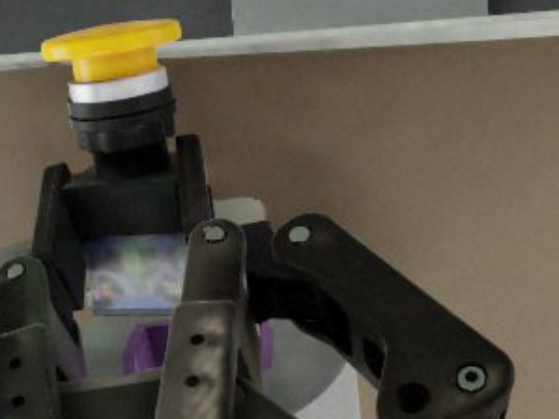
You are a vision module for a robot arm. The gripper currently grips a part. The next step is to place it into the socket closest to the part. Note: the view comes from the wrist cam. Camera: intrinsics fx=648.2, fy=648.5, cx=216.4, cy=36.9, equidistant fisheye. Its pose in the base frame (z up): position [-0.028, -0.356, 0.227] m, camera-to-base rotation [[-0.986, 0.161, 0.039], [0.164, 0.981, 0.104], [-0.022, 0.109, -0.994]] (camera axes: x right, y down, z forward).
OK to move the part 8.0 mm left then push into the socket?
No. That move goes the wrong way. Turn the part 13.3° counterclockwise, as seen from its rear end. Shift the part 8.0 mm right. Then guide it straight in.
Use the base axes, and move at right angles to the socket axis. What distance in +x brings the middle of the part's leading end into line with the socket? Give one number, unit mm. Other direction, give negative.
-7.9
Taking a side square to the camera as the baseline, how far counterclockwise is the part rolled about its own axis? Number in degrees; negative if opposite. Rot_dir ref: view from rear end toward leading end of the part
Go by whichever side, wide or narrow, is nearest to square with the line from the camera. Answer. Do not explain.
-21.6
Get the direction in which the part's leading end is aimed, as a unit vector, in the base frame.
[0.01, 1.00, 0.03]
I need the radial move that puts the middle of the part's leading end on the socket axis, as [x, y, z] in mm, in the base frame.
[-7.9, 0.0, -1.4]
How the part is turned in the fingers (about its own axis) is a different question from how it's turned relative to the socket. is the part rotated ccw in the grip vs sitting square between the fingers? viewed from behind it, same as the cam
no
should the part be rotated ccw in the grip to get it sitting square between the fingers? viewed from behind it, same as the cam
yes
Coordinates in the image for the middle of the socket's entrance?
(197, 345)
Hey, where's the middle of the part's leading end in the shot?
(157, 292)
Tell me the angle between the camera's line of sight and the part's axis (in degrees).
64.3°
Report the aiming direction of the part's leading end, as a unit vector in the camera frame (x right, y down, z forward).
[0.15, 0.99, 0.08]
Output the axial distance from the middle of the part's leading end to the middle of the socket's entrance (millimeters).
20.8 mm
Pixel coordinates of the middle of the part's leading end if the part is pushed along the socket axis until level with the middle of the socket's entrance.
(171, 350)
